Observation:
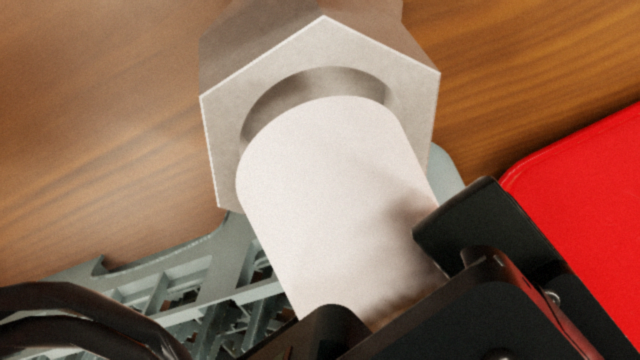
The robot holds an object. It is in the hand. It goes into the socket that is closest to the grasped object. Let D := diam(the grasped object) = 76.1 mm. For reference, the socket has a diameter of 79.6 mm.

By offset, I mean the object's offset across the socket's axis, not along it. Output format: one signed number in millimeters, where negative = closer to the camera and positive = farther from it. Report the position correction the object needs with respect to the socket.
4.8
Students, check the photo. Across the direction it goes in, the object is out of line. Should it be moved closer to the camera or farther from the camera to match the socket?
Farther
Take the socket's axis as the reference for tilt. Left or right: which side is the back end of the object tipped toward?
Right
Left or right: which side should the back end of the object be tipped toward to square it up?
Left
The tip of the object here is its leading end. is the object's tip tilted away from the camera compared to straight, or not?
no
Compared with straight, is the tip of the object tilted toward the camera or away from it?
The tip is tilted 8.0° toward the camera.
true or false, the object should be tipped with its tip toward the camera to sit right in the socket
false
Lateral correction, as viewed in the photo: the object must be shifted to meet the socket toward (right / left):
Right
